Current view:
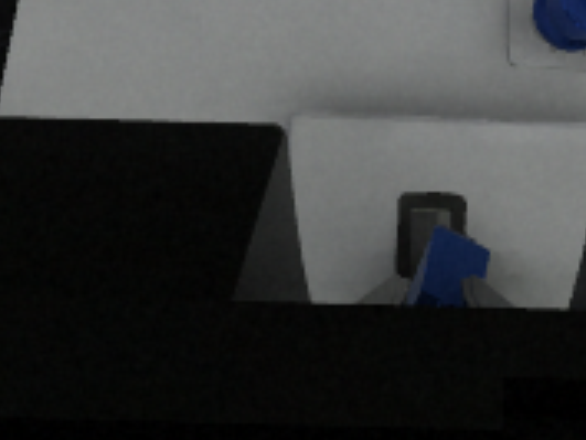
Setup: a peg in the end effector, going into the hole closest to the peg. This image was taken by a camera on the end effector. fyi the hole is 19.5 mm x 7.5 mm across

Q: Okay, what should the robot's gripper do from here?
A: Tilt the peg's rear end 12.6° right and 13.7° up in the image, pivoting on its leading end. Roll it 21.5° counterclockwise, as seen from its rear end. Move the peg 2.2 mm up in the image. Then push it straight in.
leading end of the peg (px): [435, 285]
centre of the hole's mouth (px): [431, 270]
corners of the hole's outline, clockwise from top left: [411, 207], [453, 208], [452, 336], [408, 336]
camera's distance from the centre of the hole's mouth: 19.0 cm
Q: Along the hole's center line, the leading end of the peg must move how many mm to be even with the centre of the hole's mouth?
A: Hard to tell from nearly end-on: probably 0 to 6 mm. A side view would help.
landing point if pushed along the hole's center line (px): [431, 285]
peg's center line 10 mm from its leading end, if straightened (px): [450, 286]
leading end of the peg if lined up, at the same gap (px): [435, 270]
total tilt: 18.8°
